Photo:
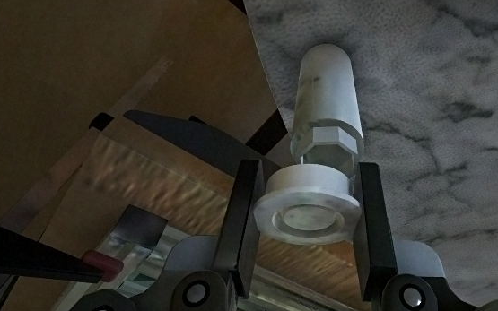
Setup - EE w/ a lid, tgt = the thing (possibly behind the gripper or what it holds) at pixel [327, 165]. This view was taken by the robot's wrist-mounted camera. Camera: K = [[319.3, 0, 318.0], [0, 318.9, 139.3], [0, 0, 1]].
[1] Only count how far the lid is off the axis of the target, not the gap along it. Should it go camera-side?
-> Yes.

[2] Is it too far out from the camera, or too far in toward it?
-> Too far out from the camera, 1 mm.

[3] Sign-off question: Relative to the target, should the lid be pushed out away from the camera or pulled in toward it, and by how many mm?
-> In toward the camera, 1 mm

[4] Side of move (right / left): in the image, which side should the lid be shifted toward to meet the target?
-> Right

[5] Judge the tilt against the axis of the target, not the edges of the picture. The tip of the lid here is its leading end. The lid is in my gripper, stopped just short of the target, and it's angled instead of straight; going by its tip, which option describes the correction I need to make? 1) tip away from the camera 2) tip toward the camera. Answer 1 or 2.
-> 1
